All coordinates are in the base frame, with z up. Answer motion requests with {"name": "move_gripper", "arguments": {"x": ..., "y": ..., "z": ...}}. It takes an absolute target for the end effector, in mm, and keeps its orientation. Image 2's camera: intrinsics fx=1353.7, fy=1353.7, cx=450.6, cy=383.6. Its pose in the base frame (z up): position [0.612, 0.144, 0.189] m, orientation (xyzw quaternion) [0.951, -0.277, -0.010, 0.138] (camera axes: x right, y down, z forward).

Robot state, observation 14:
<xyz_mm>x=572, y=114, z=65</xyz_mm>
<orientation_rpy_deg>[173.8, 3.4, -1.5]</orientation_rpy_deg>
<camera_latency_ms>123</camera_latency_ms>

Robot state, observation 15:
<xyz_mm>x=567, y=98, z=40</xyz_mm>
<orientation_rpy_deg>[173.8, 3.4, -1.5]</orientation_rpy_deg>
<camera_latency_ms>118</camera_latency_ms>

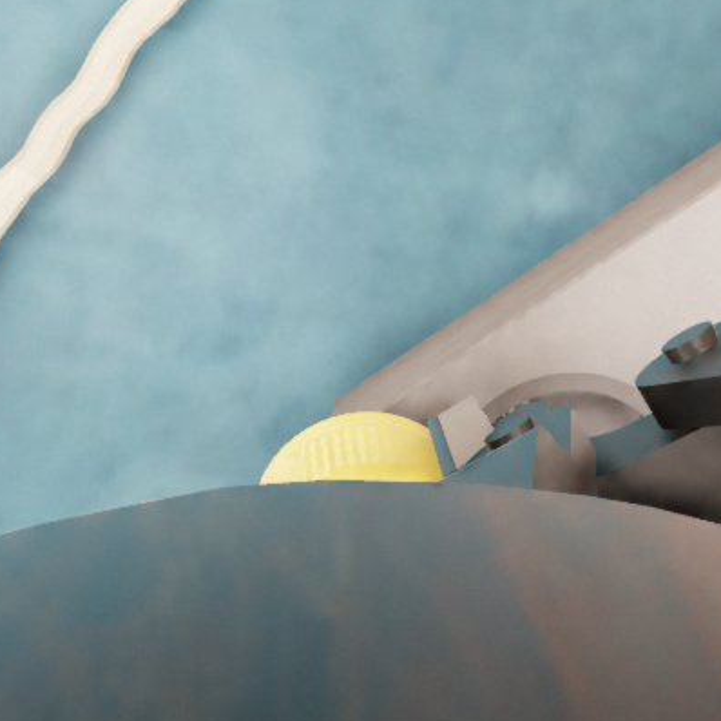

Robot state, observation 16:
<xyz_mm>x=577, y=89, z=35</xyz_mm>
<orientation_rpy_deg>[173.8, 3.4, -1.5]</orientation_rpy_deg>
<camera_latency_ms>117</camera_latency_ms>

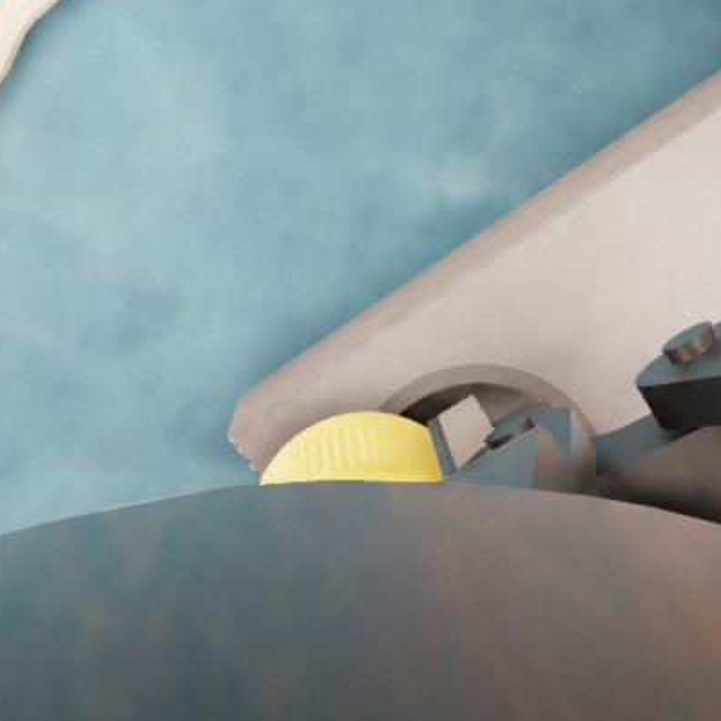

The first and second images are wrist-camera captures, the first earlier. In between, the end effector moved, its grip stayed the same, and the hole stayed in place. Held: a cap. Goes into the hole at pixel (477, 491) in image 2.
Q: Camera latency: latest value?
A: 117 ms
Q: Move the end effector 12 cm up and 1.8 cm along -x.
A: {"name": "move_gripper", "arguments": {"x": 559, "y": 89, "z": 155}}
